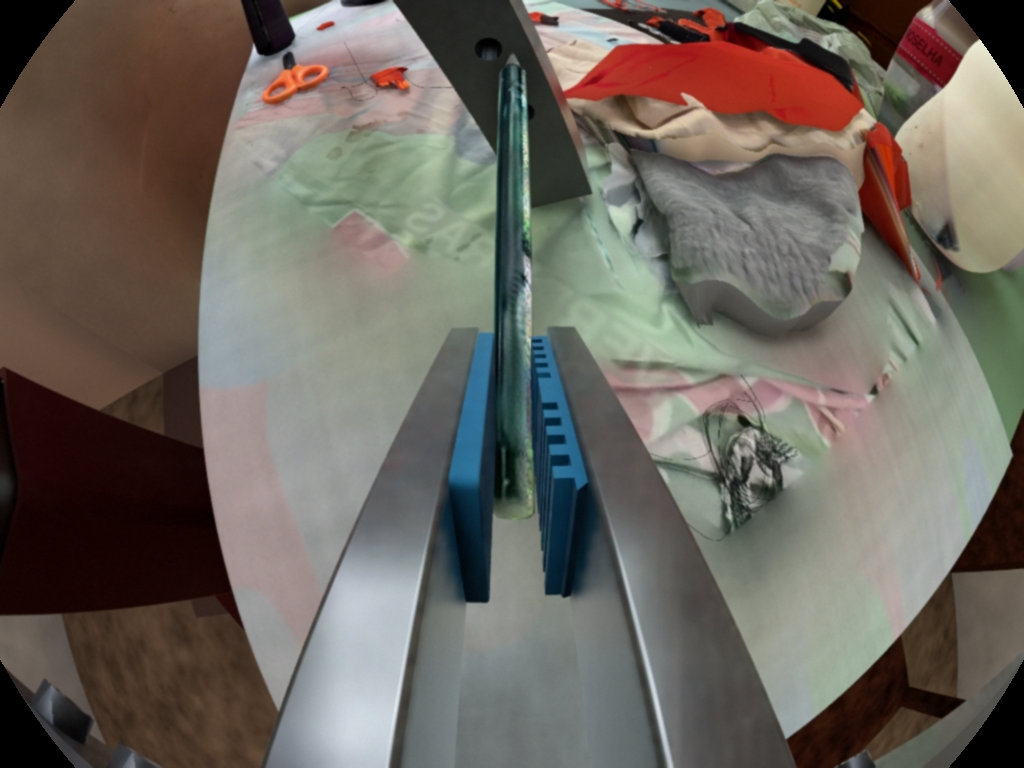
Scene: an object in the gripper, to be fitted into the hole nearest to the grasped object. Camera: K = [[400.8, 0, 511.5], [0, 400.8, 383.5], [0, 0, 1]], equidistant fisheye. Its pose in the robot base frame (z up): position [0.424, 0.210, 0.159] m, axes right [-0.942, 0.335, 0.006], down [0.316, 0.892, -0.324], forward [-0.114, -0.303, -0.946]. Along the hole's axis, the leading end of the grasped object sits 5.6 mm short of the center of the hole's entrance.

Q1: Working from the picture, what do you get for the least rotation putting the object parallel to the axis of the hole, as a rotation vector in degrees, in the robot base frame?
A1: [8, -3, -1]

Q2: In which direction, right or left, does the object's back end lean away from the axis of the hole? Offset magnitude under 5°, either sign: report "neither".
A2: neither

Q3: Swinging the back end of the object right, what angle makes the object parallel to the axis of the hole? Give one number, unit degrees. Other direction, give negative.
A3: -1.3

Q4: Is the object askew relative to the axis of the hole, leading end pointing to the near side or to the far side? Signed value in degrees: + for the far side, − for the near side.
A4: -8.0

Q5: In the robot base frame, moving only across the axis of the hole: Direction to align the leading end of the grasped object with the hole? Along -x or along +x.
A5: +x

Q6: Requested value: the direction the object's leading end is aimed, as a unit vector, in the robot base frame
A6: [-0.33, -0.93, 0.14]

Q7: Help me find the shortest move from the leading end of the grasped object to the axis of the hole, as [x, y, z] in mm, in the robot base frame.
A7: [8.3, -3.0, -0.5]

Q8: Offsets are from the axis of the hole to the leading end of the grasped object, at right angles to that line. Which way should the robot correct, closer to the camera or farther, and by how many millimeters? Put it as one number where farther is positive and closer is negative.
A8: +1 mm

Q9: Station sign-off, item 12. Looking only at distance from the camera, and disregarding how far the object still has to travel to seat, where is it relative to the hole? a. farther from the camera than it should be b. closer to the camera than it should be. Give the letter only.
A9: b

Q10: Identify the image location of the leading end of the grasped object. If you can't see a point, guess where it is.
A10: (512, 53)

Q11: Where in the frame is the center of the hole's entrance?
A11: (488, 49)

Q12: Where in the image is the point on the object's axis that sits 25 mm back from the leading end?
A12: (512, 92)

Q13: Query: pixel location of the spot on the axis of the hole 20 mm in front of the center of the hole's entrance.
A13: (485, 71)

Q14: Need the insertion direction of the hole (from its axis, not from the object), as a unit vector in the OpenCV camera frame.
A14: [0.01, -0.95, 0.32]

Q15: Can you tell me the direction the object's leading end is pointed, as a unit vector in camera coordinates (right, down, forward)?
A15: [0.00, -0.98, 0.19]

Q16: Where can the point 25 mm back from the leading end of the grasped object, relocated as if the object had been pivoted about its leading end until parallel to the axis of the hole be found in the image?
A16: (512, 83)

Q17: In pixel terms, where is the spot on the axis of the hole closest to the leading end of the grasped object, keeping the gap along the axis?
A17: (487, 54)
